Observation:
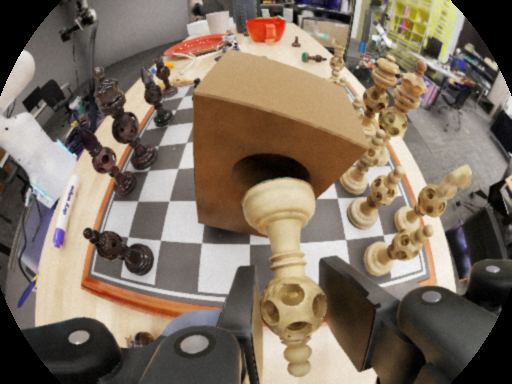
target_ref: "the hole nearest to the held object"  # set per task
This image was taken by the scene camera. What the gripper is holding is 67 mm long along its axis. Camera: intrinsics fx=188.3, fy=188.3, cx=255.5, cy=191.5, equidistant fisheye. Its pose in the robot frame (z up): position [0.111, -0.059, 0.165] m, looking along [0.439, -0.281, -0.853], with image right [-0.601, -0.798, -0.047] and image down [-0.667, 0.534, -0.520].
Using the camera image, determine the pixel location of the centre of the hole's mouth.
[270, 181]
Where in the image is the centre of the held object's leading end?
[277, 197]
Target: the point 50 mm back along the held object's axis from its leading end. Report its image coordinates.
[297, 329]
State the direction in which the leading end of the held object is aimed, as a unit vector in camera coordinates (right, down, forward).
[-0.09, -0.83, 0.55]
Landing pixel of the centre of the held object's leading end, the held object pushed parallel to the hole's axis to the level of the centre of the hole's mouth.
[278, 184]
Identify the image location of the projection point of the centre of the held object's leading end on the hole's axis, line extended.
[269, 194]
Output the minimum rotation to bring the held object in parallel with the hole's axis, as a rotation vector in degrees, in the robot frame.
[-1, -1, -12]
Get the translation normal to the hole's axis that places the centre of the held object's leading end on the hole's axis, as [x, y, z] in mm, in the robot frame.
[2.5, 2.6, 2.0]
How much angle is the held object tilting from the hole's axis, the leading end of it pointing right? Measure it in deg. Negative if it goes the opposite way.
-12
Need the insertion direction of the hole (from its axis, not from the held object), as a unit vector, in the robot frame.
[0.72, -0.70, 0.00]
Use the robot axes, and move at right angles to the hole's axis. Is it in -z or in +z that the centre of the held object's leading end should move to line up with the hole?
+z
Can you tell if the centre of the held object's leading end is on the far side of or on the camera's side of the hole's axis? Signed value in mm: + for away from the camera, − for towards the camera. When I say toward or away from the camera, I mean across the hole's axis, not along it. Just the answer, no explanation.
+2.0
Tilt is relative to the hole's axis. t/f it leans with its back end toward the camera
true
